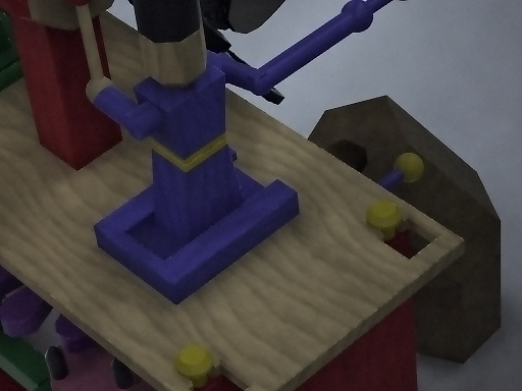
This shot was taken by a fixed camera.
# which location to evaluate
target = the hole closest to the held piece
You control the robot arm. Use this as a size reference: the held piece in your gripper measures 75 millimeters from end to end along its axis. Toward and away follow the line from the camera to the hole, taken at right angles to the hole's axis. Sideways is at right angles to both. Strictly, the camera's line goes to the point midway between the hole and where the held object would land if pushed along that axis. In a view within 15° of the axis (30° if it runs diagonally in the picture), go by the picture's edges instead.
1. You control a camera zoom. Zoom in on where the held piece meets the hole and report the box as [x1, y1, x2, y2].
[180, 30, 440, 290]
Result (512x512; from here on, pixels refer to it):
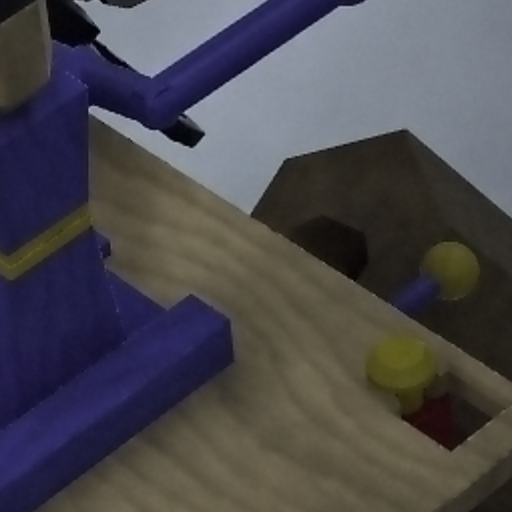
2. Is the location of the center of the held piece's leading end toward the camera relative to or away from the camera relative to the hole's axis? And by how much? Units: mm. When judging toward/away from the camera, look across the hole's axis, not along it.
Away, 6.1 mm
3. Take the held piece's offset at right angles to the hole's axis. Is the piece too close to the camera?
No.
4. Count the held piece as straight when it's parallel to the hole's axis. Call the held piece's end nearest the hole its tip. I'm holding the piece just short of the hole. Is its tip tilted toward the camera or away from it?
Toward the camera.
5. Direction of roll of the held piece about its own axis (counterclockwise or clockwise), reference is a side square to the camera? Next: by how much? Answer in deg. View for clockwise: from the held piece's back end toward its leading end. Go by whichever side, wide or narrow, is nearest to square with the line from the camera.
Clockwise, 6.6°
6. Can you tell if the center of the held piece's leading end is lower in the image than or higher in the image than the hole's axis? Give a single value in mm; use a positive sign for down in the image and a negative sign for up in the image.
-1.5
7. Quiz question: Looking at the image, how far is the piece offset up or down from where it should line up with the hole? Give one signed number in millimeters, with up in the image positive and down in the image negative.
+1.5 mm
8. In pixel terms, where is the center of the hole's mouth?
[324, 253]
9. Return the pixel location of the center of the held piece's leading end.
[198, 140]
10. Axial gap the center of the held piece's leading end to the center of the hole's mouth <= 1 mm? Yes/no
No
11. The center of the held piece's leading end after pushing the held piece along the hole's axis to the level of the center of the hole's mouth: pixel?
[309, 228]
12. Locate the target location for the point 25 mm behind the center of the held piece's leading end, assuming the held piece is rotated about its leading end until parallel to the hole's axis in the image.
[87, 51]
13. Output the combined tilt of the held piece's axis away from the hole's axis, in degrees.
9.2°
